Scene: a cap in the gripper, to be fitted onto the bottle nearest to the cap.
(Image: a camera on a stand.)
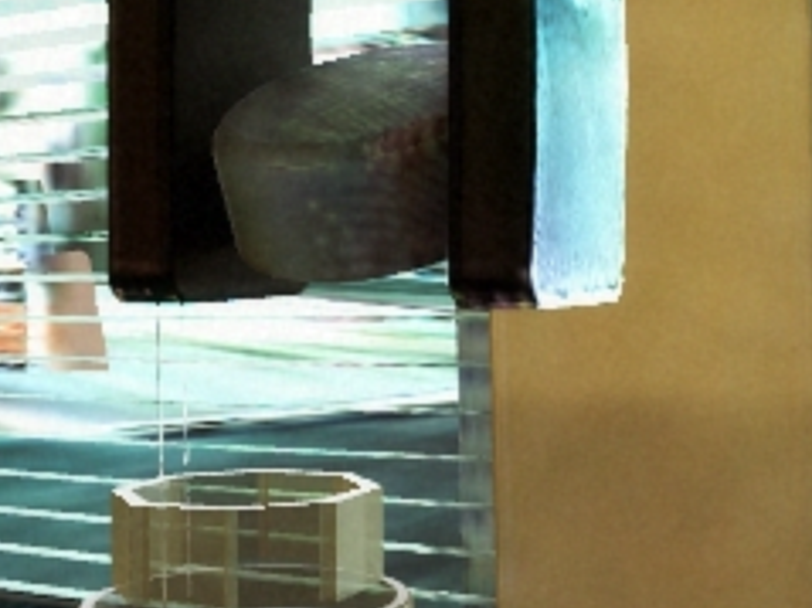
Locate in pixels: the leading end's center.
[392, 210]
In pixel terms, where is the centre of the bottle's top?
[247, 487]
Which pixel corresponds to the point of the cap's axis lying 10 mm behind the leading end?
[365, 101]
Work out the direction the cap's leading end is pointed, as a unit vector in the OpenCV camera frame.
[0.18, 0.89, 0.42]
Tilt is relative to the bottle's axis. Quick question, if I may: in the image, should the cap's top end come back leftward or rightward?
It should come back 14° rightward.
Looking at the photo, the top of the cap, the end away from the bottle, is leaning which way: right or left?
left
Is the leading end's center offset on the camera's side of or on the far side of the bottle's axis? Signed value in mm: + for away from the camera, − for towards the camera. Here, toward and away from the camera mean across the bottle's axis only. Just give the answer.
6.0
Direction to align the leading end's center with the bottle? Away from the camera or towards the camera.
towards
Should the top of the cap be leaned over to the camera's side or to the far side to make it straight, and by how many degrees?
To the far side, 24 degrees.
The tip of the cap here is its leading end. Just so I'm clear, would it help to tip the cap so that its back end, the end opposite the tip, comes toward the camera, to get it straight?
No
